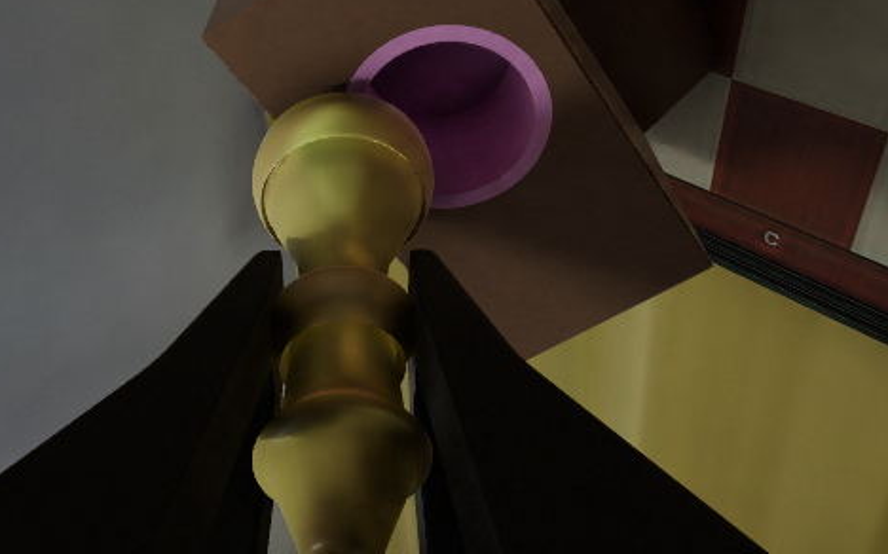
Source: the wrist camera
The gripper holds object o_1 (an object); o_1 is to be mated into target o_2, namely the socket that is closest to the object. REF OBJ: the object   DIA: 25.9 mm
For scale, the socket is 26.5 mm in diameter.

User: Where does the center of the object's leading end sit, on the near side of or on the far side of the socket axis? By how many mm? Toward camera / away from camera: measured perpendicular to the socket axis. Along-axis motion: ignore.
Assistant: 4.2 mm to the far side
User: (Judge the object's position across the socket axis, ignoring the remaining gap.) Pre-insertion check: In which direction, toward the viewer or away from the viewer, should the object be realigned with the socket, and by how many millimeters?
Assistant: Toward the viewer, 4.2 mm
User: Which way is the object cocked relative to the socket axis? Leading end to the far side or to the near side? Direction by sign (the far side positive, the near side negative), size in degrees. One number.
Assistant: -1.2
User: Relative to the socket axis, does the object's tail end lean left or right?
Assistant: Right
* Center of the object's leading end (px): (343,162)
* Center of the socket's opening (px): (446,122)
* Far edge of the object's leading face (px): (349,229)
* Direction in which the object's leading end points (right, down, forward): [-0.06, -0.50, 0.86]
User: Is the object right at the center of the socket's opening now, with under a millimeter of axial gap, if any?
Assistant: No
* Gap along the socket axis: 3.4 mm
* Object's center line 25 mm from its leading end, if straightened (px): (337,273)
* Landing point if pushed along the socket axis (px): (344,150)
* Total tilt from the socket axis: 1.9°
